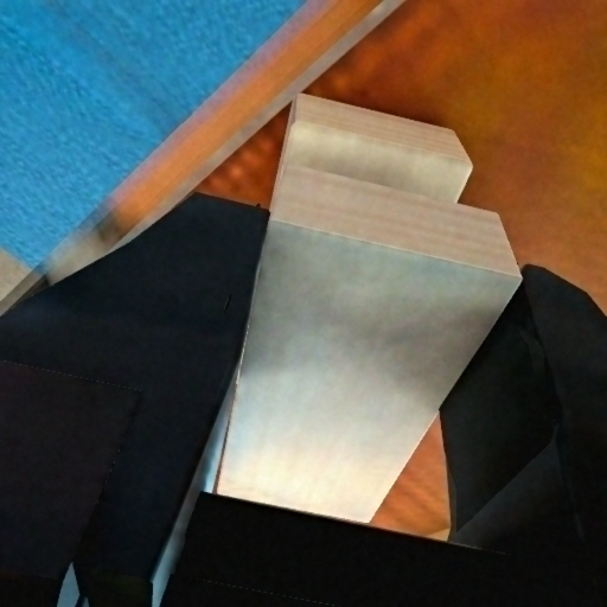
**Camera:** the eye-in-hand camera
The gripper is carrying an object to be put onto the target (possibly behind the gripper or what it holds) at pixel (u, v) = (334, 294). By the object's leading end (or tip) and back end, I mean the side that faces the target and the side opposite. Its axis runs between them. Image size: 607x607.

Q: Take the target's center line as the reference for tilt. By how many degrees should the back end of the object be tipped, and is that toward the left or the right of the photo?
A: 4°, toward the right.
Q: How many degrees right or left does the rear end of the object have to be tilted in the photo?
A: 4° right.
